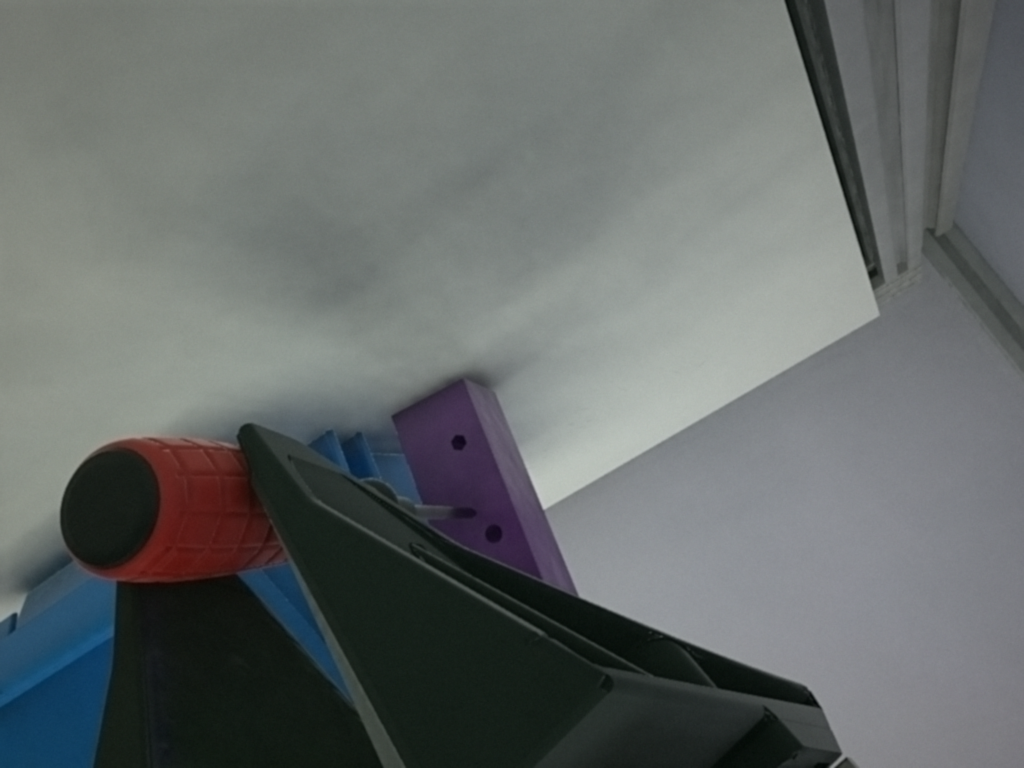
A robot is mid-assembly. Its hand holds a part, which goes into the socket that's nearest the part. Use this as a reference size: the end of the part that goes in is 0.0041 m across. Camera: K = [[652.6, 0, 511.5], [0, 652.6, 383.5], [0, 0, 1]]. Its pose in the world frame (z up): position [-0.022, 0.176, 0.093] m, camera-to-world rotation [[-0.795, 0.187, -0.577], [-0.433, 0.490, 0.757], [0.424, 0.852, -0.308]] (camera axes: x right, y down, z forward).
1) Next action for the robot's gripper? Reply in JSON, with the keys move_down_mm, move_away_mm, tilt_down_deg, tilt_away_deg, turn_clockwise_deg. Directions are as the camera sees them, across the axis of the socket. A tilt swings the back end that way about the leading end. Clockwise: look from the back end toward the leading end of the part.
{"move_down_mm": 8.1, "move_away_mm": -6.1, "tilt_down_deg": 1, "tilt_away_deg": 4, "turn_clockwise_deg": 0}

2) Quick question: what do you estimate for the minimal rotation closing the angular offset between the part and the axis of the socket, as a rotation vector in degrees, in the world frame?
[1, 1, 4]

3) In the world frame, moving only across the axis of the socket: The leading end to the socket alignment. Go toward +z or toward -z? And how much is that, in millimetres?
9.8 mm +z

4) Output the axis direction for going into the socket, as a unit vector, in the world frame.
[-0.77, 0.64, 0.00]
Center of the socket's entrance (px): [493, 533]
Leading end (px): [474, 513]
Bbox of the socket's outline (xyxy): [485, 524, 502, 543]
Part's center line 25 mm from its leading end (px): [451, 512]
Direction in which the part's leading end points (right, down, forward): [0.26, 0.19, 0.95]
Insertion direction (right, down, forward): [0.33, 0.17, 0.93]
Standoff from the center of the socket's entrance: 2.3 mm
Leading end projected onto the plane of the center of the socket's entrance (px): [477, 513]
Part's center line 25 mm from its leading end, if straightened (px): [446, 514]
